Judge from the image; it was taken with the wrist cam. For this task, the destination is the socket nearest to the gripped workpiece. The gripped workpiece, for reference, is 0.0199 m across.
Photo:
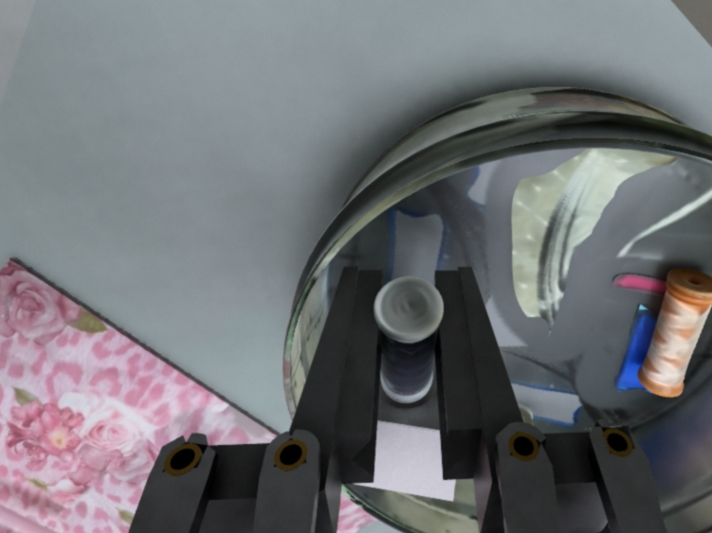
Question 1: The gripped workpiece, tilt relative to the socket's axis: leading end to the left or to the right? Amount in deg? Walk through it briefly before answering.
Leading end at (406, 376)
50 mm back along its center line: (408, 318)
If it were straight, that would be at (407, 265)
The difference has a component of 1.1 px to the right
At about 3.2 px/mm, that's 1.1 / 3.2 = 0.3 mm
Its back end leans asin(0.3 / 50) = 0° that way
=> 0°
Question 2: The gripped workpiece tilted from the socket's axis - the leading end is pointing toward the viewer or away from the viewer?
Away
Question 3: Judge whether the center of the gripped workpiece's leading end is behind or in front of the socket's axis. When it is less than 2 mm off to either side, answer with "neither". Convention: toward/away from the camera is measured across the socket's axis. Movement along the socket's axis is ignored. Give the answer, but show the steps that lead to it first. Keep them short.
Leading end at (406, 376), socket at (406, 384)
Gap along the axis ≈ 4.1 mm
Pushed straight in, it lands at (406, 384)
Its miss has a component of 0.3 px toward the viewer
Scale that way ≈ 1.95 px/mm
Offset = 0.3 / 1.95 = 0.2 mm
=> neither
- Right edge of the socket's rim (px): (436, 383)
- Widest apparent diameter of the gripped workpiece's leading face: 53 px
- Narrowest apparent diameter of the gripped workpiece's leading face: 51 px
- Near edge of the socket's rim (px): (406, 408)
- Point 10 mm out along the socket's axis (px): (407, 365)
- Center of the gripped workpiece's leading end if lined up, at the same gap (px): (407, 376)
